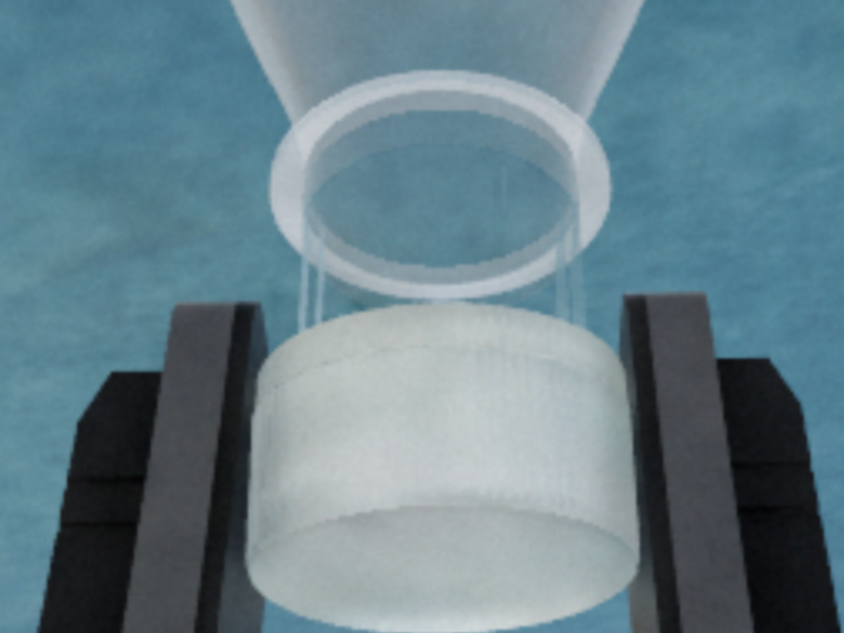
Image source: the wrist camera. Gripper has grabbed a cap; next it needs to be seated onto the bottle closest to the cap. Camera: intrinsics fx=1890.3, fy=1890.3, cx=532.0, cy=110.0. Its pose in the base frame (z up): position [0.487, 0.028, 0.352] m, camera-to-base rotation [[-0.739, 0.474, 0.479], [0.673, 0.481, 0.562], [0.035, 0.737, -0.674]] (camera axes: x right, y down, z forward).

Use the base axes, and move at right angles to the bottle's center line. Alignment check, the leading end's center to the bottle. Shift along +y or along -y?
+y

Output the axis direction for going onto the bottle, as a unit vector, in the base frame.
[0.00, 0.00, -1.00]

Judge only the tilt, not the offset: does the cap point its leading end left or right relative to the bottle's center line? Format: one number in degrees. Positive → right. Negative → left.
-0.3

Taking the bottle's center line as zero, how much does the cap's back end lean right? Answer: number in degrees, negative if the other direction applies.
0.3

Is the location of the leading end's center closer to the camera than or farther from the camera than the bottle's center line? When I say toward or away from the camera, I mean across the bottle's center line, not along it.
closer

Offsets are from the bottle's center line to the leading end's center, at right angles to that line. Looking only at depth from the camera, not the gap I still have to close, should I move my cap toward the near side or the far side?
Toward the far side.

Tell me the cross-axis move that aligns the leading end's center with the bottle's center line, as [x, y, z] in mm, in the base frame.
[1.3, 1.3, 0.0]

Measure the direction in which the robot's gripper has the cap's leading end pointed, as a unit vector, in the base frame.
[-0.12, -0.13, -0.98]

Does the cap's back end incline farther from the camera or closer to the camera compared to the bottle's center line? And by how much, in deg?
10.2° farther

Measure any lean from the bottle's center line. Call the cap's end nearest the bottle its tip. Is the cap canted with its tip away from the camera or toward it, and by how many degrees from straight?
Tip toward the camera, 10.2°

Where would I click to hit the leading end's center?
x=442, y=383

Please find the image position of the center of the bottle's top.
x=441, y=351

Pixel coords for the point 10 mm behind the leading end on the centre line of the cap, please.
x=443, y=497

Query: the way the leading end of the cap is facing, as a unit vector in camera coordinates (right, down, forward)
[-0.03, -0.84, 0.53]

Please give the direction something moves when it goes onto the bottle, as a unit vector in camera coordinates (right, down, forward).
[-0.04, -0.74, 0.67]

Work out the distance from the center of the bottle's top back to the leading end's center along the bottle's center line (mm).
4.5

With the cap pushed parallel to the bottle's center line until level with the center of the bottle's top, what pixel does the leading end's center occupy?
x=442, y=339

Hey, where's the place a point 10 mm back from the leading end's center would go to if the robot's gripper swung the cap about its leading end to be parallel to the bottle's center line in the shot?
x=442, y=488
